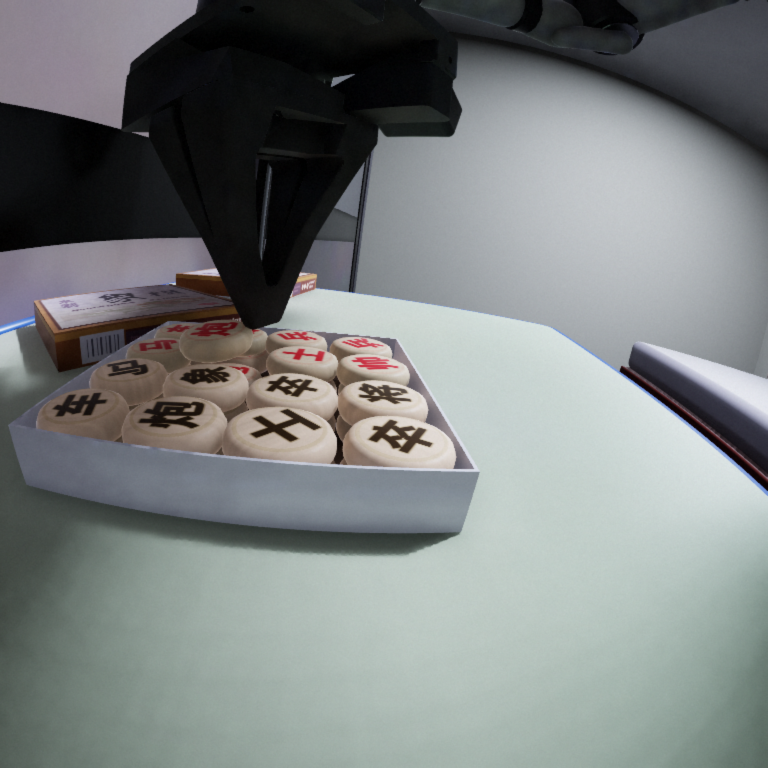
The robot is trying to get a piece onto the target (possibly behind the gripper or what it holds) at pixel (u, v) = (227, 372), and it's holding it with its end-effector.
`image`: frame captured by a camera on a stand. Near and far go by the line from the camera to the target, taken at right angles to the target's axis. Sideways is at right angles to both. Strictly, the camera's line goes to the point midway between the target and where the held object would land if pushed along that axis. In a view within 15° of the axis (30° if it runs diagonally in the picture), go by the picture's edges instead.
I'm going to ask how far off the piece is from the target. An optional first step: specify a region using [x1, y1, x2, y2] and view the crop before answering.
[180, 300, 320, 440]
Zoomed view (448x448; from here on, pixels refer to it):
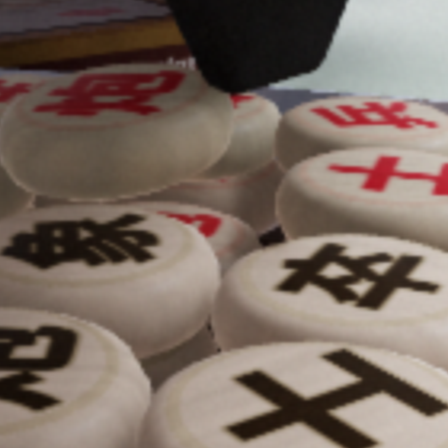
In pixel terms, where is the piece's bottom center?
(119, 162)
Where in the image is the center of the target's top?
(152, 231)
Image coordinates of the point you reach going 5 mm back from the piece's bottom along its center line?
(114, 119)
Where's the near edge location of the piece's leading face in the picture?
(119, 207)
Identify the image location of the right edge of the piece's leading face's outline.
(230, 148)
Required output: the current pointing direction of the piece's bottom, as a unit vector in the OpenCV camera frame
[-0.05, 0.89, 0.45]
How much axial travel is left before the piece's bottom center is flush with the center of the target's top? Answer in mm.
8.8 mm
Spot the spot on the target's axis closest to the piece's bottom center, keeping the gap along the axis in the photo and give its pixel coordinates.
(152, 157)
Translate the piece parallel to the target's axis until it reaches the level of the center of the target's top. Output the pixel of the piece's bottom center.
(120, 237)
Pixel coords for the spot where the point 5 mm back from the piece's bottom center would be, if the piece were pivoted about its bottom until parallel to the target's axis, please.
(119, 118)
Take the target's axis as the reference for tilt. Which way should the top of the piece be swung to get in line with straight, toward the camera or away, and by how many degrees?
Away from the camera, 5°
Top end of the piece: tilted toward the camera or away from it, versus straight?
Toward
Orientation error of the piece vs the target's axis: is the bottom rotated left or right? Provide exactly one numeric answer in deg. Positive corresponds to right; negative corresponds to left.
7
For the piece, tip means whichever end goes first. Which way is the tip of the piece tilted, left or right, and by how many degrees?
Right, 7 degrees
